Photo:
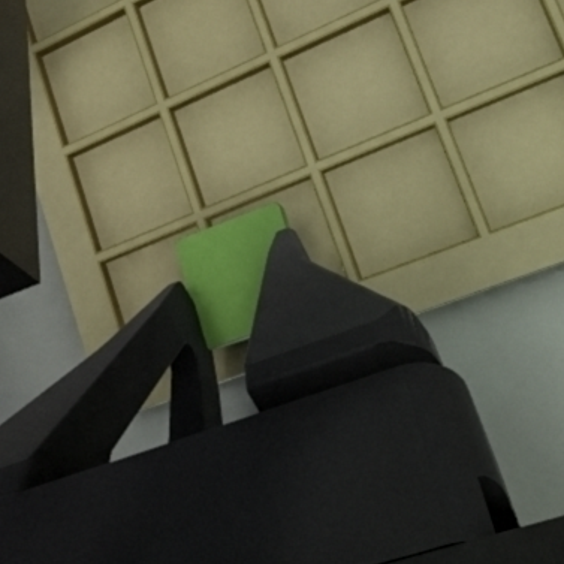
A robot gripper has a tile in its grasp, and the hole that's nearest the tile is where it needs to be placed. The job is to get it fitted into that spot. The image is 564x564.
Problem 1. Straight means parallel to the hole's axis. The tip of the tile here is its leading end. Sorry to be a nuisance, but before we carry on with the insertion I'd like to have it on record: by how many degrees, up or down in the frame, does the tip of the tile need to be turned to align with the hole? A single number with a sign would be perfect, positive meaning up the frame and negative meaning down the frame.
+5°

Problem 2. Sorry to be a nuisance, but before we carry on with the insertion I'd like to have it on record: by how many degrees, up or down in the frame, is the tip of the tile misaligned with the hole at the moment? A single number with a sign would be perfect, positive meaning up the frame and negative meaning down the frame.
-5°

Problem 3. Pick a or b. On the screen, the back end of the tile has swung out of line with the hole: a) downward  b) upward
b

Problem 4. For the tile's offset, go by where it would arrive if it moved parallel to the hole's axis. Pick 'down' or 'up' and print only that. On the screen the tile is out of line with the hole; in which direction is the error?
down

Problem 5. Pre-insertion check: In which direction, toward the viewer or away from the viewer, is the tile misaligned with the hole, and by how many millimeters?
Away from the viewer, 2.0 mm

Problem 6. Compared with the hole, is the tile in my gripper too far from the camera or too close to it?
It's too far from the camera.

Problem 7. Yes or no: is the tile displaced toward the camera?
No
